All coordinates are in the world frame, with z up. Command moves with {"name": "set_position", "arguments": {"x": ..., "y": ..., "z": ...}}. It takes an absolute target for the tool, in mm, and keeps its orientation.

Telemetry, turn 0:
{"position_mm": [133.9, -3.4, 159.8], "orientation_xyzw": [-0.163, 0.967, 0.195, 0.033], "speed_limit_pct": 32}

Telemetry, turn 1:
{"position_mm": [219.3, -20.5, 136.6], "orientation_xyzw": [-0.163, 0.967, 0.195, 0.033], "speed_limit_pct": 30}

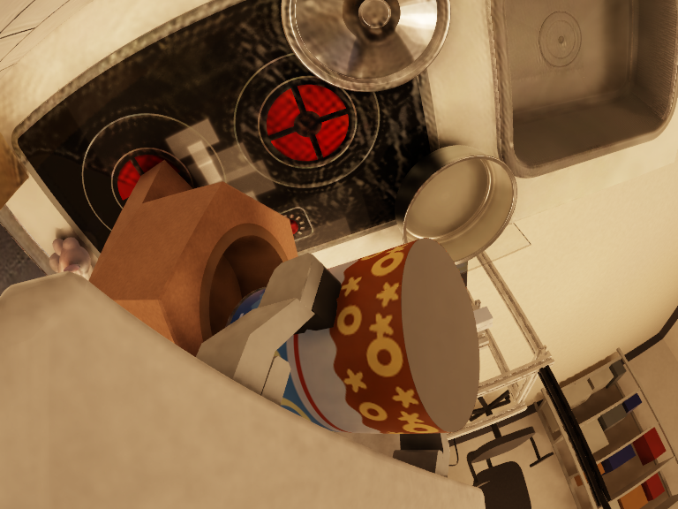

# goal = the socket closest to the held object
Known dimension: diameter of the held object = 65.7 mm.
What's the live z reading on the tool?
136.6 mm
